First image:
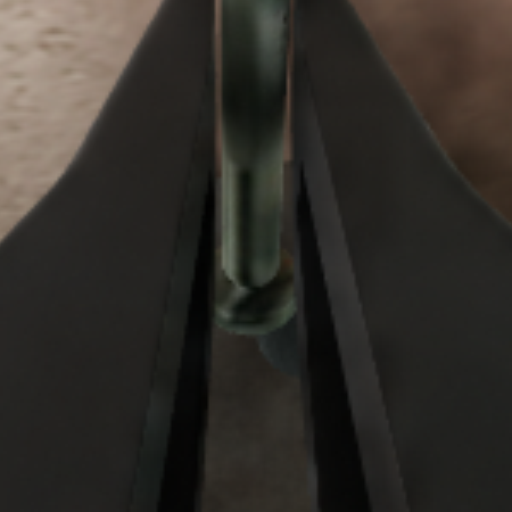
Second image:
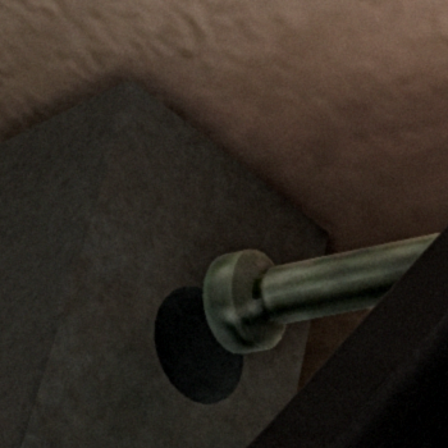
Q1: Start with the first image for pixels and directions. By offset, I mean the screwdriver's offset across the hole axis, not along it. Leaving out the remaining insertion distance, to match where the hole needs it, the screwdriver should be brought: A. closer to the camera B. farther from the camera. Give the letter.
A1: B
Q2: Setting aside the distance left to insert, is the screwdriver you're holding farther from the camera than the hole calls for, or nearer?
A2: Nearer
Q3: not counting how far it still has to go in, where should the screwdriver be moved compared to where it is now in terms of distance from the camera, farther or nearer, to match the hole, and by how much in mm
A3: farther, 0.6 mm
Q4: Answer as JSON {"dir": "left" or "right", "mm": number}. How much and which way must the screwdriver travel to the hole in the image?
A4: {"dir": "right", "mm": 5.7}
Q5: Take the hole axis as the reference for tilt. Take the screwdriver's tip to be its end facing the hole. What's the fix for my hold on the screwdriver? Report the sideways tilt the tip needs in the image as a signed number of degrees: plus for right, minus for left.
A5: 12°
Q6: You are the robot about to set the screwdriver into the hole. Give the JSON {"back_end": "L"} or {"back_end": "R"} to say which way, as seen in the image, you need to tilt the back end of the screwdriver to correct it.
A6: {"back_end": "L"}
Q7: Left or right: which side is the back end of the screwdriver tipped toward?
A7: Right
